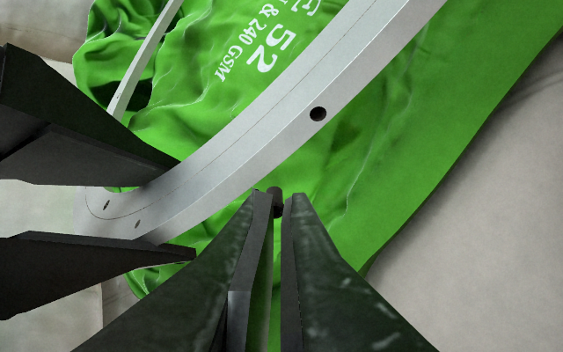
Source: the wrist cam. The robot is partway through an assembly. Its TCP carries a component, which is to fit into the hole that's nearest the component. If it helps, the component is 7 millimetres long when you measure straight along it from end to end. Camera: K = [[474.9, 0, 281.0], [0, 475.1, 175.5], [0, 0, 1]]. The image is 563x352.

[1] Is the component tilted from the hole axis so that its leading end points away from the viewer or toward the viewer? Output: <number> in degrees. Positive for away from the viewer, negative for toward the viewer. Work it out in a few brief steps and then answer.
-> If it were straight, the component would be seen about 41° from end-on
It's seen about 41° from end-on
Its rear end leans 41 - 41 = 0°
Final answer: 0
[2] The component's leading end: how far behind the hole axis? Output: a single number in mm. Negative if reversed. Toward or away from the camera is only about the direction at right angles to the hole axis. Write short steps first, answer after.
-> Leading end at (274, 192), hole at (318, 114)
Gap along the axis ≈ 16.7 mm
Pushed straight in, it lands at (269, 152)
Its miss has a component of 28.6 px away from the viewer
Scale that way ≈ 3.14 px/mm
Offset = 28.6 / 3.14 = 9.1 mm
Final answer: 9.1
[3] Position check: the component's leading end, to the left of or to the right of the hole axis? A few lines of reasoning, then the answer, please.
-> Leading end at (274, 192), hole at (318, 114)
Gap along the axis ≈ 16.7 mm
Pushed straight in, it lands at (269, 152)
Its miss has a component of 55.0 px to the left
Scale that way ≈ 3.78 px/mm
Offset = 55.0 / 3.78 = 14.6 mm
Final answer: Left
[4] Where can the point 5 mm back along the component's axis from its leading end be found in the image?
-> (274, 206)
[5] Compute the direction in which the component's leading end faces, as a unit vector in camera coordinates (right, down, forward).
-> [-0.03, -0.62, 0.78]
